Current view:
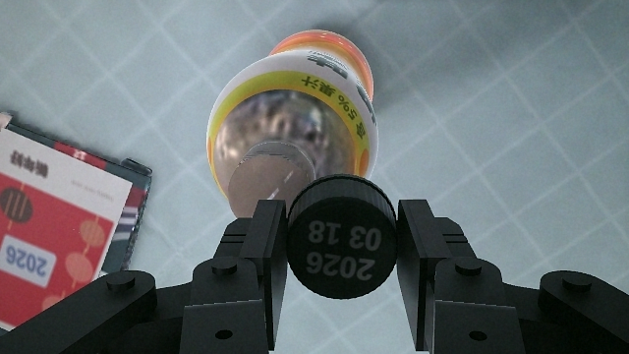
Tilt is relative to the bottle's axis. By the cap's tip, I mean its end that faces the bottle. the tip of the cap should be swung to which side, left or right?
right
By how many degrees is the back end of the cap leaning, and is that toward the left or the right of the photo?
3°, toward the right.
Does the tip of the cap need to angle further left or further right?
Further right
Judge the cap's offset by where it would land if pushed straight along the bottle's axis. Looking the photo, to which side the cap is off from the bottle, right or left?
Right
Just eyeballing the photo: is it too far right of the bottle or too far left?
It's too far right.
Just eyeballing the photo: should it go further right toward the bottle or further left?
It should go further left.
